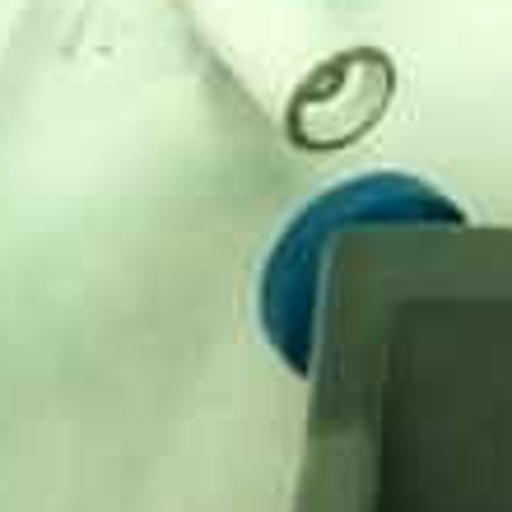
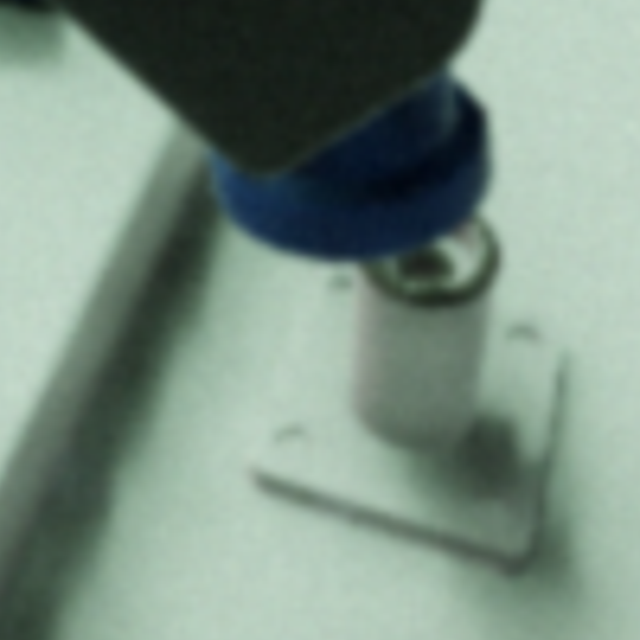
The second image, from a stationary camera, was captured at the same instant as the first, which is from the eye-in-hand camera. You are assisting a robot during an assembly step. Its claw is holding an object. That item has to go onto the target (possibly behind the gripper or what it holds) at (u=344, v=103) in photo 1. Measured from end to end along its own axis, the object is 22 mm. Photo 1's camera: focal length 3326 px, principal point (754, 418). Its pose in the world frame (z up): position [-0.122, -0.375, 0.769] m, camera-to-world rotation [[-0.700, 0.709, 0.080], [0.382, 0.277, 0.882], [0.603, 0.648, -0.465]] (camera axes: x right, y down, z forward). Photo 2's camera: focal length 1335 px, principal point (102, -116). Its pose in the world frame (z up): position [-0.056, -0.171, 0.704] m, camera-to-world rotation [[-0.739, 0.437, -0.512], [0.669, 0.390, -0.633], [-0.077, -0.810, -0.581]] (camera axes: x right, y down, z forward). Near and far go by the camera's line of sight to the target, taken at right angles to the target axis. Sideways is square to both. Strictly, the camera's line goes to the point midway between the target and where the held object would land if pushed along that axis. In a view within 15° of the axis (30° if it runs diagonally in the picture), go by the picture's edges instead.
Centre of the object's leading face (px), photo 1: (356, 269)
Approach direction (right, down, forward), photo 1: [-0.60, -0.65, 0.46]
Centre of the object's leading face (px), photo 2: (351, 177)
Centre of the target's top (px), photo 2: (426, 242)
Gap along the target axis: 10.2 mm
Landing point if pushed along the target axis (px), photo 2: (345, 300)
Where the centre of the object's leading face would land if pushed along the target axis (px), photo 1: (269, 170)
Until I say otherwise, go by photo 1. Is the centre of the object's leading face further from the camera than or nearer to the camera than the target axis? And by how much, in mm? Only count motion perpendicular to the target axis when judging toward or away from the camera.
0.1 mm further
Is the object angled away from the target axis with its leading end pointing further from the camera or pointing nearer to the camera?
Further
